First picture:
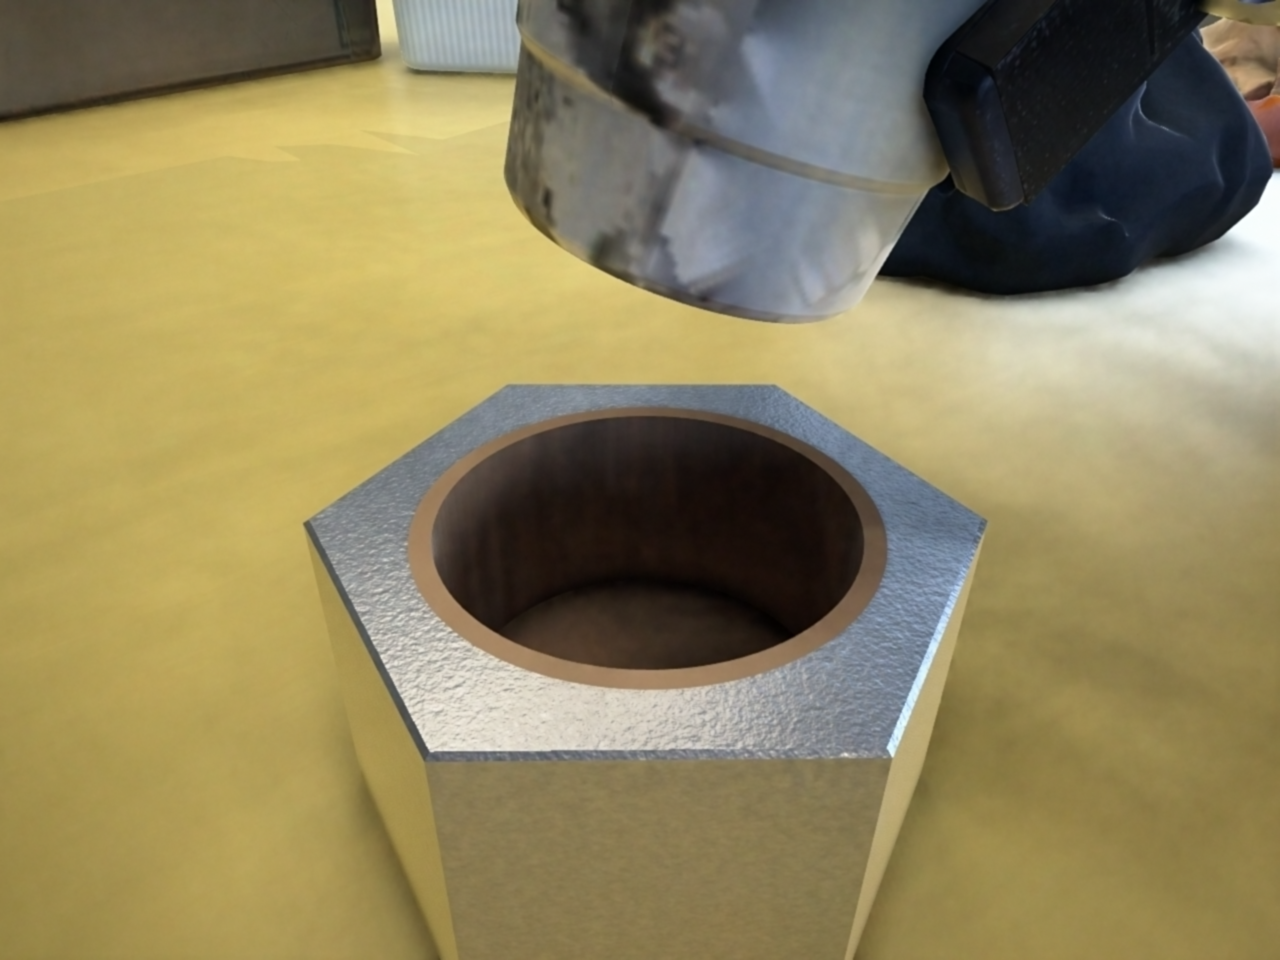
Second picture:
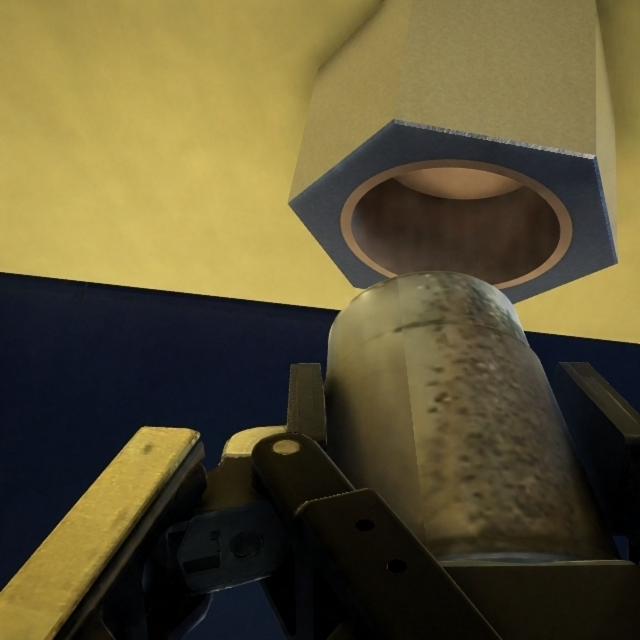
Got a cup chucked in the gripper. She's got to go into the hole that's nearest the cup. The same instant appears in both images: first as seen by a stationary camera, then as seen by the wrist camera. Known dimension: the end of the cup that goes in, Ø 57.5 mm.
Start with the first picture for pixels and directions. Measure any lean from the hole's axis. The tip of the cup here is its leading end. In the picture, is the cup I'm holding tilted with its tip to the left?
Yes

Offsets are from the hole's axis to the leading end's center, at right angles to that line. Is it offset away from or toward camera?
Away

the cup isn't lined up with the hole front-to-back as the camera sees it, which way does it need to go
forward, toward the camera

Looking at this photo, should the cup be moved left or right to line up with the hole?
It should be moved left.
